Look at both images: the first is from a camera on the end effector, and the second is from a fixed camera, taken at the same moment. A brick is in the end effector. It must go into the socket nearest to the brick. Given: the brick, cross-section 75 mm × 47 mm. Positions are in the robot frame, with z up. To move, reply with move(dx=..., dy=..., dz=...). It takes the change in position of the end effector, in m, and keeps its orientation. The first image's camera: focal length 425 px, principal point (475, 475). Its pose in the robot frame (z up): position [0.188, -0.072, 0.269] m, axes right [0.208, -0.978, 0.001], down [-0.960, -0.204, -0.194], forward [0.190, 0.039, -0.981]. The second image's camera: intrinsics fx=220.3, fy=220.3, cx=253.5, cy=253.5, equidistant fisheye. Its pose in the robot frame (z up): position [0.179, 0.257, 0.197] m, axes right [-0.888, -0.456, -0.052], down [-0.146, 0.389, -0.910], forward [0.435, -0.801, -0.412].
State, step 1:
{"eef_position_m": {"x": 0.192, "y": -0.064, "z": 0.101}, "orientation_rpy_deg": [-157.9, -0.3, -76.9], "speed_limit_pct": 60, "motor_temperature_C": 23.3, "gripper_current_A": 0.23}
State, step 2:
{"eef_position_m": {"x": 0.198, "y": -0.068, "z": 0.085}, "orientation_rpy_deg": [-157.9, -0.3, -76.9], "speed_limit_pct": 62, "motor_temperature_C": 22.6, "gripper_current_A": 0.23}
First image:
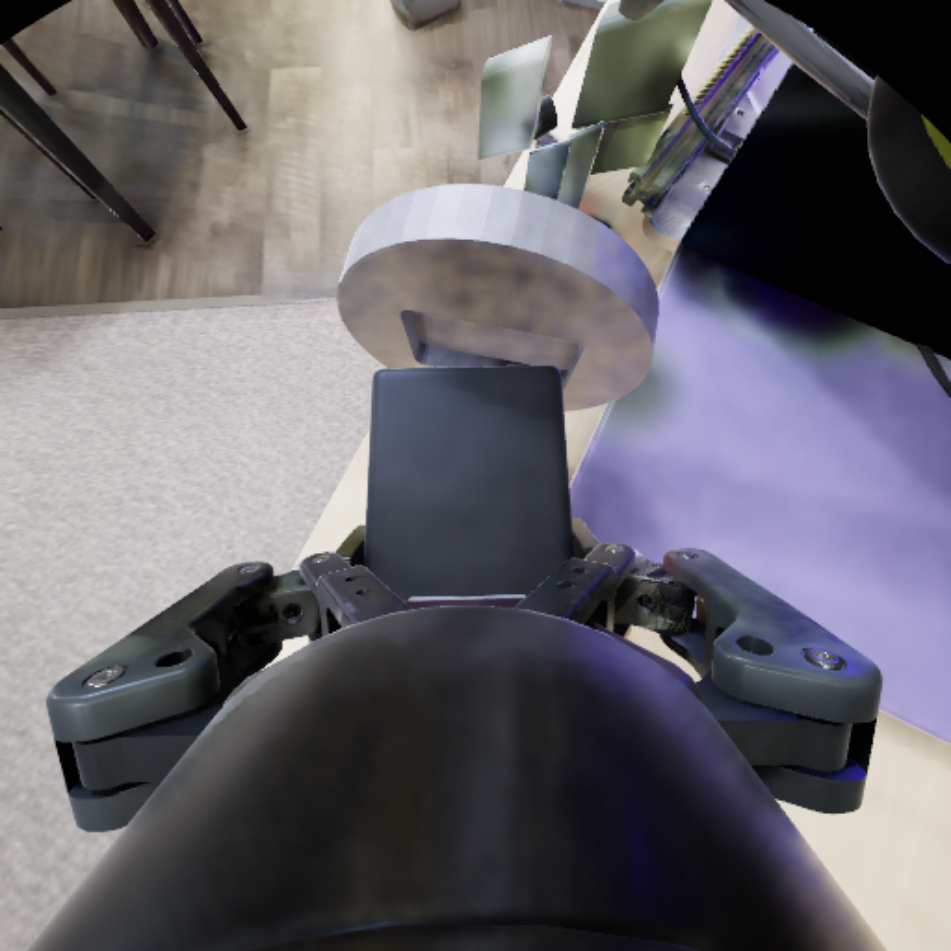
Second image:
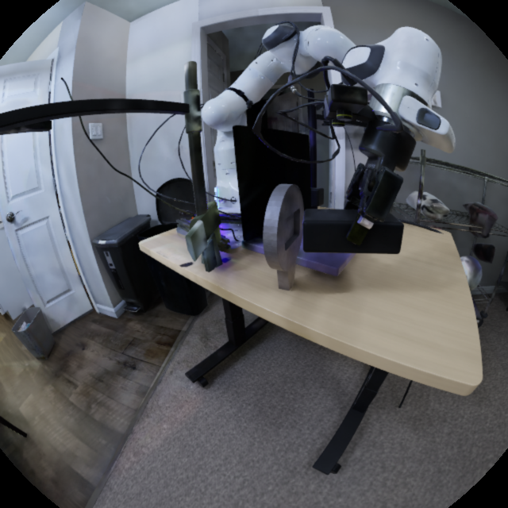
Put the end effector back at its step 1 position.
move(dx=-0.006, dy=0.004, dz=0.016)

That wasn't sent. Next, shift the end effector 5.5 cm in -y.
move(dx=0.000, dy=-0.055, dz=0.000)
